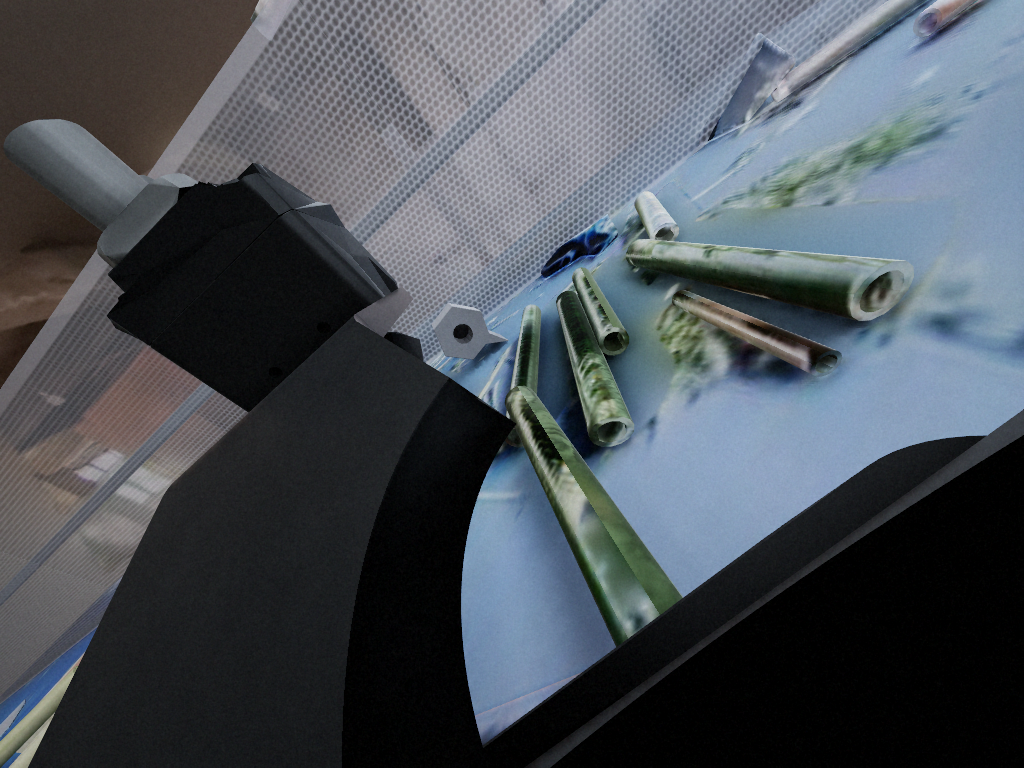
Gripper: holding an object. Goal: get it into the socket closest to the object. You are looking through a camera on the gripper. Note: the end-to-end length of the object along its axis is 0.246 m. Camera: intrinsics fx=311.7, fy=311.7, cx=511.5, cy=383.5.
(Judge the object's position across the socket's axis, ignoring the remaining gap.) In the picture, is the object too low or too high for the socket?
It's too low in the picture.

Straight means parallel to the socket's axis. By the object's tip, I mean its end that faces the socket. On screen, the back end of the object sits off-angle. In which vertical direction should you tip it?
Up

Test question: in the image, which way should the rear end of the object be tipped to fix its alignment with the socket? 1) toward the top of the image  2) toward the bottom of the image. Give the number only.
1

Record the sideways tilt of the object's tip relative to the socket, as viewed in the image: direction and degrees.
Right, 4°

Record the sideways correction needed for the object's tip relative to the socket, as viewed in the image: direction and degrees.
Left, 4°

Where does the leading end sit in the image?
[520, 401]

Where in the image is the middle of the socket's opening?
[463, 333]

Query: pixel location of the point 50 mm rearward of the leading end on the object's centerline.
[541, 436]

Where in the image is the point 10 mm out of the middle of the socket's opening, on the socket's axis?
[464, 335]

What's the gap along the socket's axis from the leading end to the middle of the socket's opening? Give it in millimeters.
Hard to tell when looking along the axis: probably 203 to 248 mm. A side view would settle it.

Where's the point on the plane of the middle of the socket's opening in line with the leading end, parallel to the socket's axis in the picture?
[469, 341]

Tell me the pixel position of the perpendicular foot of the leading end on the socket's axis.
[509, 387]
